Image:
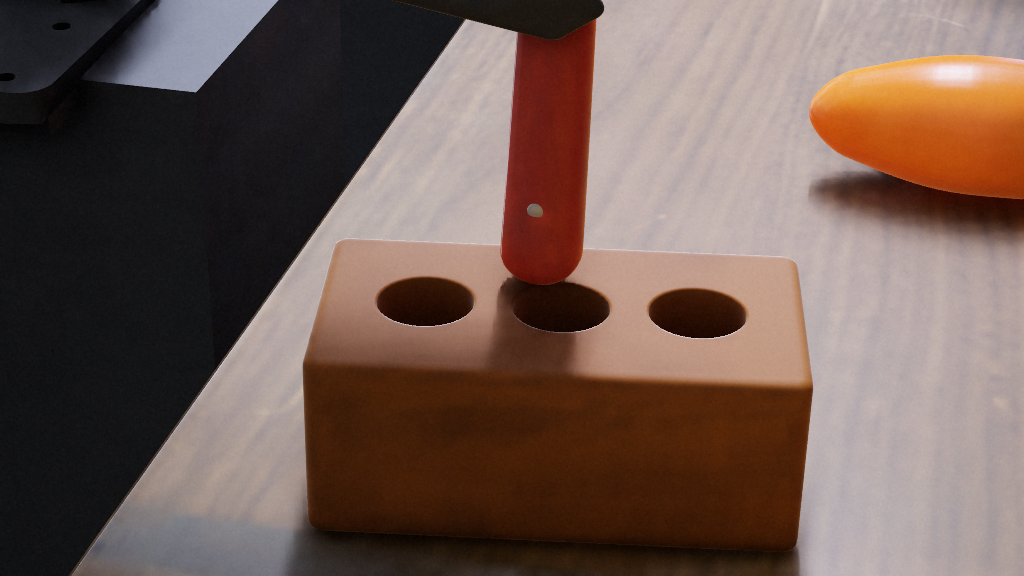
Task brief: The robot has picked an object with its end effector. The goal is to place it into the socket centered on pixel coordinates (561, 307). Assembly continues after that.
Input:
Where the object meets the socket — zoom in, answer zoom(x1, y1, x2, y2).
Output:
zoom(380, 0, 760, 380)
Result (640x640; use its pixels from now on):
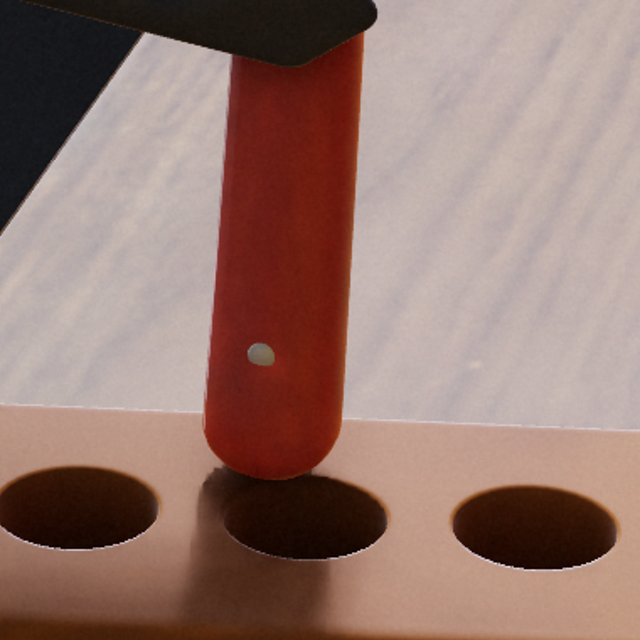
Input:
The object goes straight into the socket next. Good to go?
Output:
Not yet. Shift the object 4.5 mm right and 9.9 mm closer to the camera. Then slide it straight in.
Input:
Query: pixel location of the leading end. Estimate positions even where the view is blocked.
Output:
(269, 464)
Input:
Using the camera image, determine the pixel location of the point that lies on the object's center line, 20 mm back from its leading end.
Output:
(275, 322)
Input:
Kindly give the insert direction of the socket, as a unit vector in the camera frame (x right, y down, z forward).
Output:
[-0.01, 0.87, 0.49]
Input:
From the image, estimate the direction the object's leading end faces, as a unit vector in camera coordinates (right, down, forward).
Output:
[-0.03, 0.86, 0.51]
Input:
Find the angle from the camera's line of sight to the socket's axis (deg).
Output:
60
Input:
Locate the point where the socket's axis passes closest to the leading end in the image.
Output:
(305, 505)
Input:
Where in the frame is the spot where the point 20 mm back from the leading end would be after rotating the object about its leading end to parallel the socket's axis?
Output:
(272, 320)
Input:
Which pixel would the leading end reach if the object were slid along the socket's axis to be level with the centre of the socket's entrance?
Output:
(269, 476)
